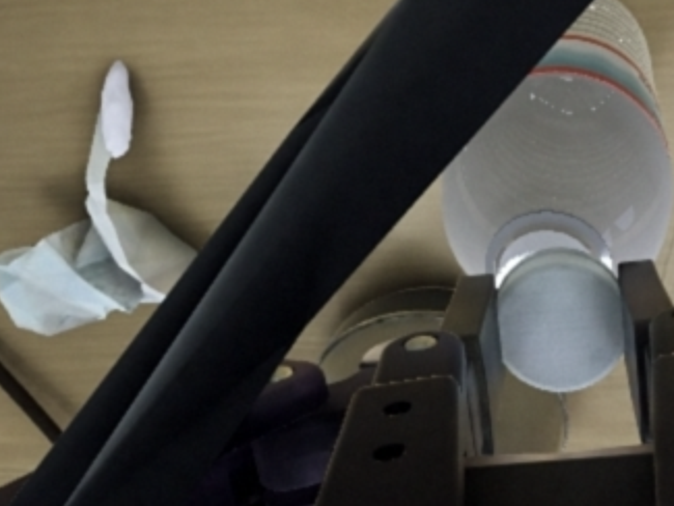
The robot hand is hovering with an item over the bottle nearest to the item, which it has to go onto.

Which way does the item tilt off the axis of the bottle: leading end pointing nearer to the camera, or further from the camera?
Further

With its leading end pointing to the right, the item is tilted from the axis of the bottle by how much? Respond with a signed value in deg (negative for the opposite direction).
-2

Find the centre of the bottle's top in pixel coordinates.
(545, 295)

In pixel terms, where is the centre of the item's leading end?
(560, 312)

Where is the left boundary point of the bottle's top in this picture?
(493, 290)

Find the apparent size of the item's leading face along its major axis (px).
134

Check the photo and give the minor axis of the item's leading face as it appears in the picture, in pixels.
126

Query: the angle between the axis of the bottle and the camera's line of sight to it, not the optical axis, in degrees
32

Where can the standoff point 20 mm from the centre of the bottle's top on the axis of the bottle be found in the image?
(538, 350)

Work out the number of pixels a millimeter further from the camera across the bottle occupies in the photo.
3.9

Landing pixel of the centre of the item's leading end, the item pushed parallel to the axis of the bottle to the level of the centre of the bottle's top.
(561, 298)

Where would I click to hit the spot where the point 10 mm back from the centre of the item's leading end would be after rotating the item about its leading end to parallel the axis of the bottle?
(557, 340)
